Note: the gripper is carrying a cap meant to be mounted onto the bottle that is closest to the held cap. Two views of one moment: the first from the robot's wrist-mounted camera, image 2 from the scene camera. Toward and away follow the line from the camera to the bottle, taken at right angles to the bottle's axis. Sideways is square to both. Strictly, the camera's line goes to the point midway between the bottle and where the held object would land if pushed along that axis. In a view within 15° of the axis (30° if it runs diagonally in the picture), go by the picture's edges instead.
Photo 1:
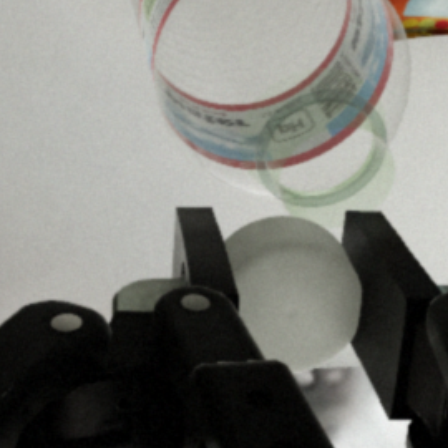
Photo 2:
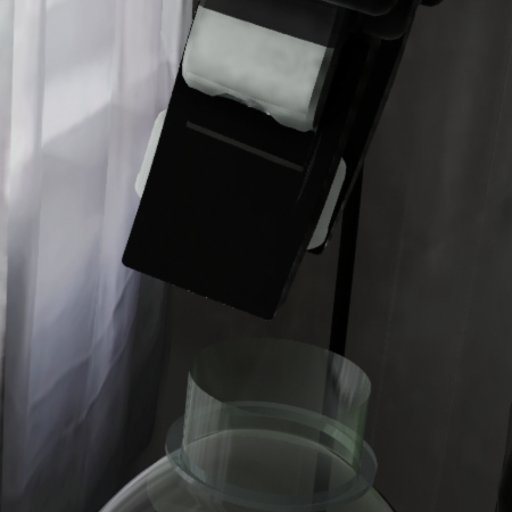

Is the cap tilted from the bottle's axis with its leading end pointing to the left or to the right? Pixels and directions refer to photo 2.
left

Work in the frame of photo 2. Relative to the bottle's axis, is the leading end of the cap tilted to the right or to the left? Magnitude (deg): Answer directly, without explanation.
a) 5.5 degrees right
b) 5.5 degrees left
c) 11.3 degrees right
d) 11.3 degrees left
d

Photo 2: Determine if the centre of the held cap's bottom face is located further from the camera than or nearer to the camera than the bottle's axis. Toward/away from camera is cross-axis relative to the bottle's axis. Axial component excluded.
further

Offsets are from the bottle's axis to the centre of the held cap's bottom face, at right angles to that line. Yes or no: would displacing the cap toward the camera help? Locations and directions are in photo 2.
Yes
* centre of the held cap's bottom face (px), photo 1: [278, 282]
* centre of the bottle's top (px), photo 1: [322, 152]
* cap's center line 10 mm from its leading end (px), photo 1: [288, 308]
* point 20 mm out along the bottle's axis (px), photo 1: [350, 204]
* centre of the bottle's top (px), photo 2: [270, 447]
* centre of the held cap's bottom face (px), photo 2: [229, 209]
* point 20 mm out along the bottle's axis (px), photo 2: [285, 314]
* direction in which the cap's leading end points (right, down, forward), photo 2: [-0.21, 0.90, 0.39]
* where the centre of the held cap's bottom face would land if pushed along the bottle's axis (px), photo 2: [213, 386]
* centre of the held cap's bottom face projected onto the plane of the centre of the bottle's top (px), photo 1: [249, 200]

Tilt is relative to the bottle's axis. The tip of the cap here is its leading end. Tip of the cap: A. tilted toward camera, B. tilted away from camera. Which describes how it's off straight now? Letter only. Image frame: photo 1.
B

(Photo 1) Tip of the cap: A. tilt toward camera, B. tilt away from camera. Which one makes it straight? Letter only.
A

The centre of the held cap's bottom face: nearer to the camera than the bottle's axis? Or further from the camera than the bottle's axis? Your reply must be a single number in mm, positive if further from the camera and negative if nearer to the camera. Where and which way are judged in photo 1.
+4.2
